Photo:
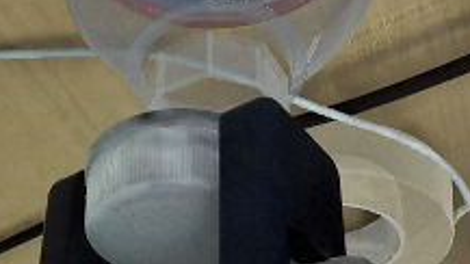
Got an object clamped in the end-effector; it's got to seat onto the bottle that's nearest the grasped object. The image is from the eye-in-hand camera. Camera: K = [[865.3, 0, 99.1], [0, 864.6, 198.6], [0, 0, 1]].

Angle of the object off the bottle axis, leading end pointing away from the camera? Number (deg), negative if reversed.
-0.9
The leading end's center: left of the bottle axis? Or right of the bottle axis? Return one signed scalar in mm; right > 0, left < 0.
-5.1
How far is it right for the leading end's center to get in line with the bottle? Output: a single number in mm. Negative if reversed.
+5.1
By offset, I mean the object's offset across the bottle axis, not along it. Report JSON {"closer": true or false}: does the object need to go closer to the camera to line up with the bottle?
{"closer": false}
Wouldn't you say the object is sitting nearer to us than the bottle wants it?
Yes
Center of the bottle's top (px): [214, 121]
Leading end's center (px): [181, 169]
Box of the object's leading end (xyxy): [86, 107, 278, 221]
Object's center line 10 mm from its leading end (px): [180, 224]
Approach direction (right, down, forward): [0.08, -0.81, 0.58]
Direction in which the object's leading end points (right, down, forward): [0.07, -0.82, 0.56]
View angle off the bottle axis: 49.3°
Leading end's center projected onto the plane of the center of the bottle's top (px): [183, 107]
